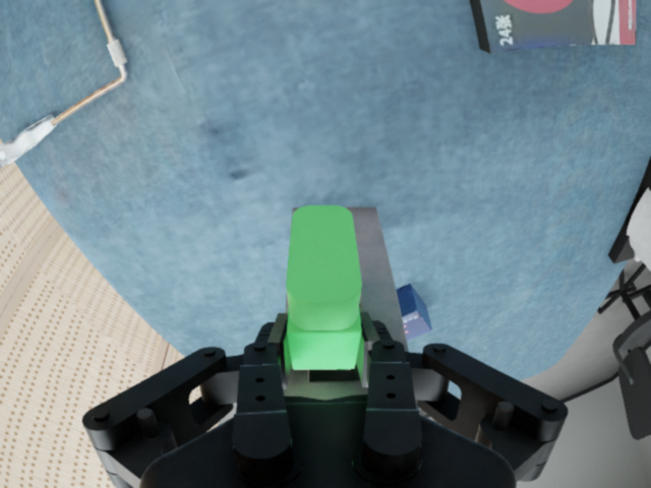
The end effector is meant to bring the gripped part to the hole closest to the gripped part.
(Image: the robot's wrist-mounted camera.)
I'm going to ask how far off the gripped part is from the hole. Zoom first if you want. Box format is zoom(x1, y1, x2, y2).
zoom(190, 220, 430, 460)
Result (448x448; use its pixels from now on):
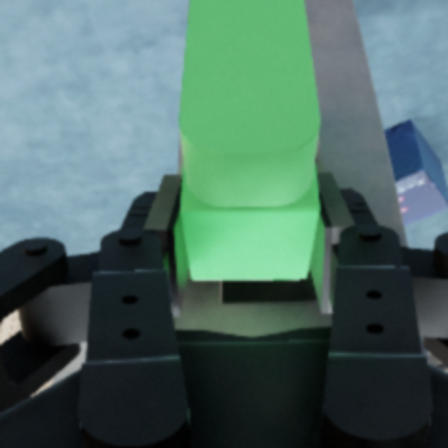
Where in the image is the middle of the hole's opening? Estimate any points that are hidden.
(274, 204)
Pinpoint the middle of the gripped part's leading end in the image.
(247, 186)
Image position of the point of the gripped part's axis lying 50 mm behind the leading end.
(250, 66)
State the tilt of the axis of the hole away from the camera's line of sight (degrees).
31°
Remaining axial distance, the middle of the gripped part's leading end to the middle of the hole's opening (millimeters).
4.8 mm
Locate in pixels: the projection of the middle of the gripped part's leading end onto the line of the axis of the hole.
(274, 196)
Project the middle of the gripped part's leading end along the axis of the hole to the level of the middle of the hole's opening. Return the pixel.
(247, 195)
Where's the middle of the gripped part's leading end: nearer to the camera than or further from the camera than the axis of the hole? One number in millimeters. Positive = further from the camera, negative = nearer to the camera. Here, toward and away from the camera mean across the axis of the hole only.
3.0
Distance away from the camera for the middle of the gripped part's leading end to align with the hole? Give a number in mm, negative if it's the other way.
-3.0
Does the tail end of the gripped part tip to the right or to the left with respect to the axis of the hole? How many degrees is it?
0°
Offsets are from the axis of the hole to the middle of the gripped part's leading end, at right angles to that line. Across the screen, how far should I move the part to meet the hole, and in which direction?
8.1 mm to the right
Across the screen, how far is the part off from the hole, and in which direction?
8.1 mm to the left
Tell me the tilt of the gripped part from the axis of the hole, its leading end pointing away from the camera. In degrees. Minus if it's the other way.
-1
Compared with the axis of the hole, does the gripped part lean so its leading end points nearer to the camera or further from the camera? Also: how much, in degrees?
Nearer, 1°
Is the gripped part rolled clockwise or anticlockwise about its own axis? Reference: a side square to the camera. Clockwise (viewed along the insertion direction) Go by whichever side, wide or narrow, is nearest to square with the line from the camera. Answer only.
Anticlockwise
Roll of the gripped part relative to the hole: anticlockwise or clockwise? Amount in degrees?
Clockwise, 1°
